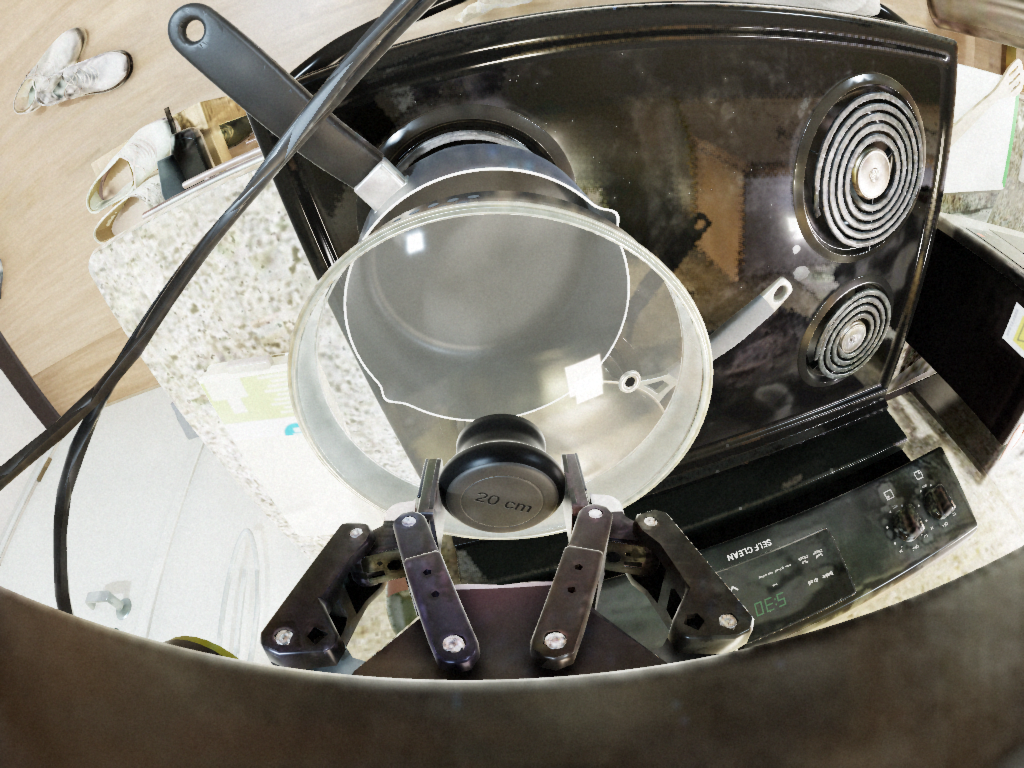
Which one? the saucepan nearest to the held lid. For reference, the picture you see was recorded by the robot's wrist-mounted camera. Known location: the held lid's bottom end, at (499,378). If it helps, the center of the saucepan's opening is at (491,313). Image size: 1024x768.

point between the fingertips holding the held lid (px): (501,471)
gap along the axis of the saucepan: 94 mm
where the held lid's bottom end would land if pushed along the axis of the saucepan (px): (480,292)

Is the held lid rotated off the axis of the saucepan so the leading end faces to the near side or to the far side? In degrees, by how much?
far side, 4°

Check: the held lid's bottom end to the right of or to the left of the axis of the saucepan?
left

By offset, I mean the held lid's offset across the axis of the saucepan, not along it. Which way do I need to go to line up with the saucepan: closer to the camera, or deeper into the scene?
Deeper into the scene.

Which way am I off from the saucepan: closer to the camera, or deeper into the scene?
Closer to the camera.

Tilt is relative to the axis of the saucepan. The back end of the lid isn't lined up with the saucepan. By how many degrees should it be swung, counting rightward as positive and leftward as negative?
+7°

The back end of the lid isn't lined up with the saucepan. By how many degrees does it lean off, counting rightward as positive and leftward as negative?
-7°
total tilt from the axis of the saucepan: 8°
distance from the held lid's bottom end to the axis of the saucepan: 19 mm
